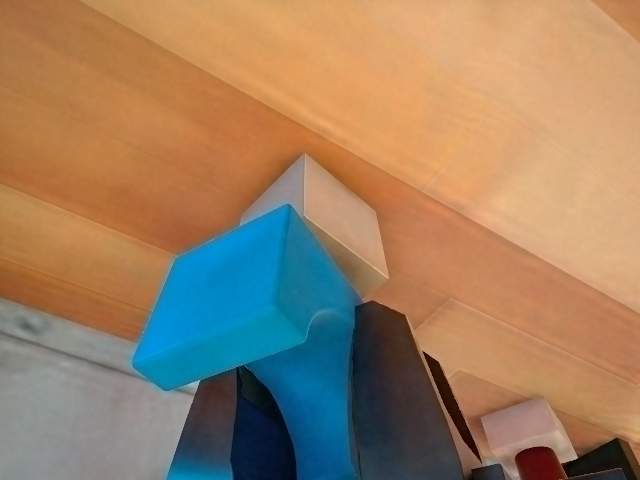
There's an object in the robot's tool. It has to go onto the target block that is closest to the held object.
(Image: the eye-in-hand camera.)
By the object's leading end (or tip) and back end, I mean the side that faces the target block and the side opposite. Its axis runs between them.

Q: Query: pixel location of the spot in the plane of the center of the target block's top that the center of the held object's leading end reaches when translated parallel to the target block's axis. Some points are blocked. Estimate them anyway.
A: [306, 290]
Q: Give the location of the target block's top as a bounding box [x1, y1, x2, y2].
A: [224, 213, 392, 337]
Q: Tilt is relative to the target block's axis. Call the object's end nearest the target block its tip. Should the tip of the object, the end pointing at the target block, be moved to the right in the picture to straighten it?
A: No
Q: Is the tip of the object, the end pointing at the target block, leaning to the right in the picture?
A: Yes
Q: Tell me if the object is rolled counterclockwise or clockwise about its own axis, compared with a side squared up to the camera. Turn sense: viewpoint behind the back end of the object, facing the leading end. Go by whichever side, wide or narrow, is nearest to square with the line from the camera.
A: Counterclockwise
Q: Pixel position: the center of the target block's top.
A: [308, 282]
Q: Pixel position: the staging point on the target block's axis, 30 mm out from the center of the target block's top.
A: [308, 386]
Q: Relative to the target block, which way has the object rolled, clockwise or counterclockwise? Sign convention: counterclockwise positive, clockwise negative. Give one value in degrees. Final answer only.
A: -15.9
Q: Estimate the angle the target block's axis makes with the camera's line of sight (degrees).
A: 43.4
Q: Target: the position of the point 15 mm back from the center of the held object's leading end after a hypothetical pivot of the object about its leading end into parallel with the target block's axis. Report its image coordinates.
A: [305, 370]
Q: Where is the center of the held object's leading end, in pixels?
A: [305, 317]
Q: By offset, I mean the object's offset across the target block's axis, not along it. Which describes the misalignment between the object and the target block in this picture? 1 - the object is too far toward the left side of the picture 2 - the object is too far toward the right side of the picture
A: 1
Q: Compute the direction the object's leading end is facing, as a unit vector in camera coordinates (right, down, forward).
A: [0.04, -0.62, 0.79]
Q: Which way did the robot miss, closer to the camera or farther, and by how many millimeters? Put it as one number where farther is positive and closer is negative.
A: +3 mm
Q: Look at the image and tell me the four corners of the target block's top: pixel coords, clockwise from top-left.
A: [224, 284], [303, 213], [392, 280], [312, 337]
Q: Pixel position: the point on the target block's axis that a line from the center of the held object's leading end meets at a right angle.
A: [308, 309]
